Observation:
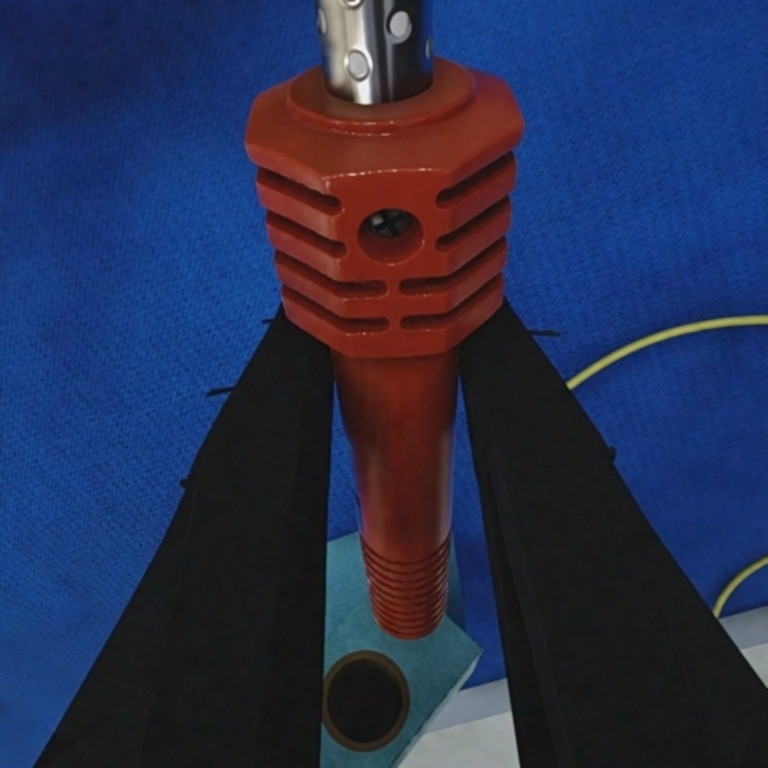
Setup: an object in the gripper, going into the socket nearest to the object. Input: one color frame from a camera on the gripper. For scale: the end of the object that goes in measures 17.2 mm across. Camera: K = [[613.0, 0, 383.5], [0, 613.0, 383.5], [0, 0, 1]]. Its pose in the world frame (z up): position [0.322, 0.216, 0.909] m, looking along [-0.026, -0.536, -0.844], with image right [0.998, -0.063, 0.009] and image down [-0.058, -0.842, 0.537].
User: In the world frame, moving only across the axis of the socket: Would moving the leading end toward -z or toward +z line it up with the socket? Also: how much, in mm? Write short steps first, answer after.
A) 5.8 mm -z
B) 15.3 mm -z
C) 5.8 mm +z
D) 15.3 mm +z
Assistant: Move to the right ≈ -11.4 mm, along [1.00, -0.01, 0.03]
Move toward the bottom of the picture ≈ 17.2 mm, along [-0.03, -0.42, 0.91]
z: -11.4 × 0.03 + 17.2 × 0.91 = 15.3 mm
=> D
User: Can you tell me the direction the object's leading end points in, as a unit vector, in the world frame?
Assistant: [-0.01, -0.97, -0.24]
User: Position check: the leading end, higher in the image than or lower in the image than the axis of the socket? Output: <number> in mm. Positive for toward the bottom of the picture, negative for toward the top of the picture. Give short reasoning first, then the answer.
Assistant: Leading end at [409, 603], socket at [364, 699]
Gap along the axis ≈ 19.8 mm
Pushed straight in, it lands at [410, 622]
Its miss has a component of 76.3 px toward the top of the picture
Scale that way ≈ 4.43 px/mm
Offset = 76.3 / 4.43 = 17.2 mm
=> -17.2
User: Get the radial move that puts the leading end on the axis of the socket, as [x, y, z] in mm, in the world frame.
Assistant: [-12.0, -7.1, 15.3]
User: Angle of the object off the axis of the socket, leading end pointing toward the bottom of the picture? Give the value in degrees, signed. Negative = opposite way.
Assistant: 11
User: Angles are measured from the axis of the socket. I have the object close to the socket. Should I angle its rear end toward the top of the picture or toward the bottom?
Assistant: Bottom
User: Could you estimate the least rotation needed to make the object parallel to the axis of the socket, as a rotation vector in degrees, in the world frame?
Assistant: [11, 0, 0]
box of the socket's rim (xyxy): [327, 658, 401, 742]
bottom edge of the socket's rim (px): [363, 742]
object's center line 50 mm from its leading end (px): [402, 474]
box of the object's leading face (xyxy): [371, 568, 446, 641]
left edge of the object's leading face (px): [371, 604]
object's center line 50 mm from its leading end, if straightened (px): [403, 527]
